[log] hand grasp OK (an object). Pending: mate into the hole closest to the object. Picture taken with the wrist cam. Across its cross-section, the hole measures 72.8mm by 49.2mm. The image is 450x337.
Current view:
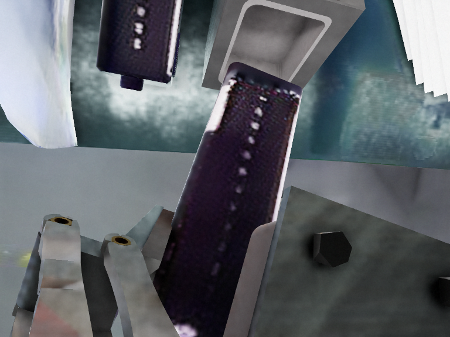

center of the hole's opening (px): (266, 55)
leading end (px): (250, 105)
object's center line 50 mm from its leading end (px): (233, 164)
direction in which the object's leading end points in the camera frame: [0.26, -0.85, 0.45]
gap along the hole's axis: 27.9 mm
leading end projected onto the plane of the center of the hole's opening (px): (251, 73)
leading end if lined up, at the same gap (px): (266, 88)
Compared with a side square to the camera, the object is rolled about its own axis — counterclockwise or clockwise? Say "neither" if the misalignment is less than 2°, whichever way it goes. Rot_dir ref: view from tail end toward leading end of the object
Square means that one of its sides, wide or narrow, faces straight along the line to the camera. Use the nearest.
clockwise
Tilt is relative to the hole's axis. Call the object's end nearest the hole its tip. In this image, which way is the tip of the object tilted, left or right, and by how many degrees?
Right, 11 degrees
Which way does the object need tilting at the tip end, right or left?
Left
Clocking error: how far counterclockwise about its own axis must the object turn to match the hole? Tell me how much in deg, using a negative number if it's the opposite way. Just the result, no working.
0
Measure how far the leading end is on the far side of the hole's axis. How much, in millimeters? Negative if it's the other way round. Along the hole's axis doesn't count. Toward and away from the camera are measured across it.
18.5
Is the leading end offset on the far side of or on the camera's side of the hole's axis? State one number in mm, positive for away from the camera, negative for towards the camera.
18.5
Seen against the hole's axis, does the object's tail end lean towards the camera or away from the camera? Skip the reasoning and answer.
towards
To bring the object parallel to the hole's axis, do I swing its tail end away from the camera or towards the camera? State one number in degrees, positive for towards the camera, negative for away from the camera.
-6
